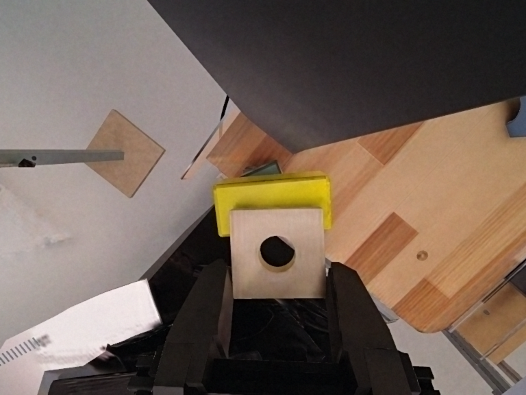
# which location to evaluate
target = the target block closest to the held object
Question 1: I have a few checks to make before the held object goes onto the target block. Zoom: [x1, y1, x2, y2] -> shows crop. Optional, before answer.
[170, 130, 410, 370]
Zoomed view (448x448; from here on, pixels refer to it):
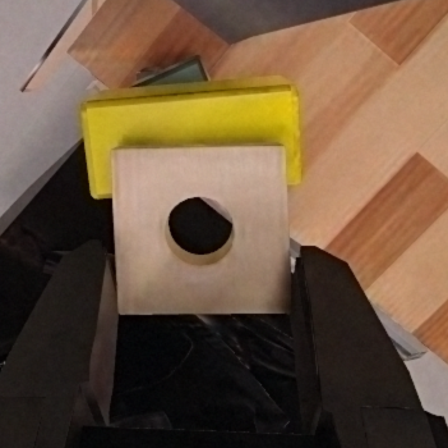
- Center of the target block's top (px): (190, 144)
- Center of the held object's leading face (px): (201, 221)
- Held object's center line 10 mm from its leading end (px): (200, 230)
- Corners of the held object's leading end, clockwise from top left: (117, 145), (281, 140), (286, 298), (124, 299)
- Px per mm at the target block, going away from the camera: 3.6
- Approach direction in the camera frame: [0.06, -0.18, 0.98]
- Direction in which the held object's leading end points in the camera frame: [0.08, -0.03, 1.00]
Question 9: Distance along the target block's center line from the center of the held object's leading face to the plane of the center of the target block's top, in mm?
Hard to tell from nearly end-on: about 0 to 11 mm. A side view would settle it.
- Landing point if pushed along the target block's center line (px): (201, 213)
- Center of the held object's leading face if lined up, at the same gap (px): (190, 149)
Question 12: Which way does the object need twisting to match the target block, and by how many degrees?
Counterclockwise, 2°
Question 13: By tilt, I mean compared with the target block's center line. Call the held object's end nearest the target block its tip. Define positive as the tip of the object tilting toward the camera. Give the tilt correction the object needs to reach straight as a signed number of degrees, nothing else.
9
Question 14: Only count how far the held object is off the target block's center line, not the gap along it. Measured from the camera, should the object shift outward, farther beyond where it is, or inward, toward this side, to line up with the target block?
Inward
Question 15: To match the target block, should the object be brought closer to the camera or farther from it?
Closer
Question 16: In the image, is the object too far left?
No
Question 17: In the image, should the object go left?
Yes
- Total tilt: 9 degrees
